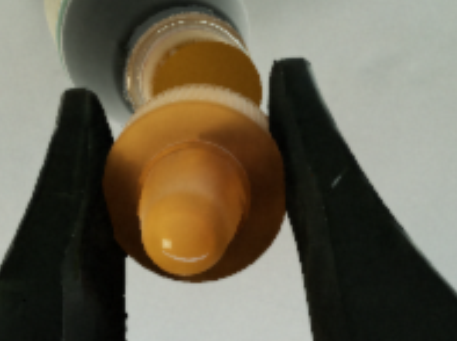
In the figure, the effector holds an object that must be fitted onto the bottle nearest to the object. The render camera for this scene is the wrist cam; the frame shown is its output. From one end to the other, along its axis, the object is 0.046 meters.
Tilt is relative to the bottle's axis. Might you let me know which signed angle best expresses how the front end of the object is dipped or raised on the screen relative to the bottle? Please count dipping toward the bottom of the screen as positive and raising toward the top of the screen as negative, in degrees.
+7.9°
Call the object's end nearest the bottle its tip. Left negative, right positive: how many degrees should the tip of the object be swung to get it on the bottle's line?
-15.0°
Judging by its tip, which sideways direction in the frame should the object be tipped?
Left
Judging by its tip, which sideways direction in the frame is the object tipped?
Right
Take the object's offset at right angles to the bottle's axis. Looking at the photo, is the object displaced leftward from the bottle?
Yes
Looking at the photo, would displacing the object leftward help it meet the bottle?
No
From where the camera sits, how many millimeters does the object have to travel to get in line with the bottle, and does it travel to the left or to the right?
11.0 mm, to the right
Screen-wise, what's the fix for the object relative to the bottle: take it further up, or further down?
Take it further up on the screen.
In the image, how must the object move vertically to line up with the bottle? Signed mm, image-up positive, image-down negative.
+2.1 mm
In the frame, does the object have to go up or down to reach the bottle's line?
It has to go up in the frame.
